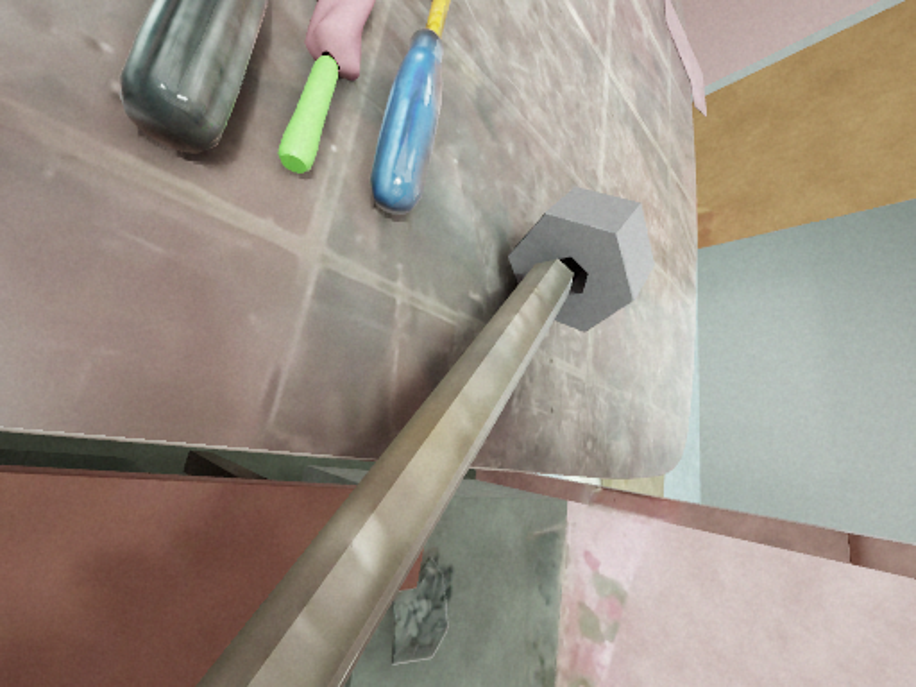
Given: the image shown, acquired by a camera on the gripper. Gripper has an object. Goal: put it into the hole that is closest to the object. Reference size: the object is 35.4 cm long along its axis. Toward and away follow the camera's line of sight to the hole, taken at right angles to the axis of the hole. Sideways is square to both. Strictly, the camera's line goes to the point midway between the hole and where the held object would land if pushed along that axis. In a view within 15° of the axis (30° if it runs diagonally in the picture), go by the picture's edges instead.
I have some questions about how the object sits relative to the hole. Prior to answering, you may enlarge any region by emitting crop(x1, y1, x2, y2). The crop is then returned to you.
crop(440, 200, 640, 400)
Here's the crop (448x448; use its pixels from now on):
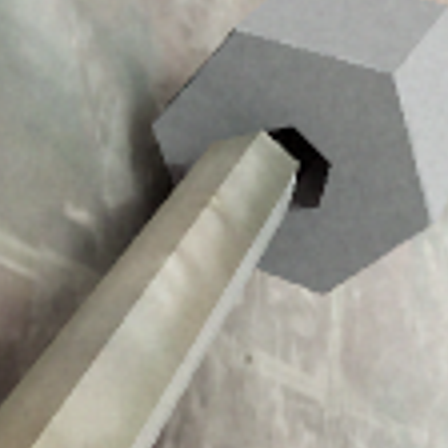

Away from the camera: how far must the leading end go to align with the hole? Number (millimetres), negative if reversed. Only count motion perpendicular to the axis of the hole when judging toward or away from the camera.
0.7

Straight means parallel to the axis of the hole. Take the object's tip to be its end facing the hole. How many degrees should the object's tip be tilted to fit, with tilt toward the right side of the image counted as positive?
4°

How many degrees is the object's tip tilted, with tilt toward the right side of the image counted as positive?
-4°

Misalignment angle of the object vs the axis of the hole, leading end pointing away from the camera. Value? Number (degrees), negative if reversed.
7
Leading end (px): [253, 171]
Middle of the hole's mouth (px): [282, 171]
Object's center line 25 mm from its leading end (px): [218, 223]
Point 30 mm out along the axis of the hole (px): [225, 238]
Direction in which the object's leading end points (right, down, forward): [0.46, -0.54, 0.71]
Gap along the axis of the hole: 7.6 mm
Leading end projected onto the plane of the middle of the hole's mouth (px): [267, 155]
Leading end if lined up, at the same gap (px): [268, 187]
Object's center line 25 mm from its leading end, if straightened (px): [203, 227]
